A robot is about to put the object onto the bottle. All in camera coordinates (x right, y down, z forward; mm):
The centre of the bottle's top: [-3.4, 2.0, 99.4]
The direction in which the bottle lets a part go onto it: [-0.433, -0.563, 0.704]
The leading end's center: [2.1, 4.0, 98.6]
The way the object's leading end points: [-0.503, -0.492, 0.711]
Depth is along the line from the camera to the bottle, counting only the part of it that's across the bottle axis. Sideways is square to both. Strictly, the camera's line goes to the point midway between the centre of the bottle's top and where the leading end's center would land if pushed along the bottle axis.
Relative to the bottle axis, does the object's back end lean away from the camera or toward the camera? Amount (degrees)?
1° toward
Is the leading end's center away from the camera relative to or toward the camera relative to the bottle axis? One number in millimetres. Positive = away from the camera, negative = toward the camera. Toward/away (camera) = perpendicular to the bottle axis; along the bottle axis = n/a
3
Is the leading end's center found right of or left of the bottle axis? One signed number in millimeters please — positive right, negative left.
3
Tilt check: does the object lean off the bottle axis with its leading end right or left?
Left
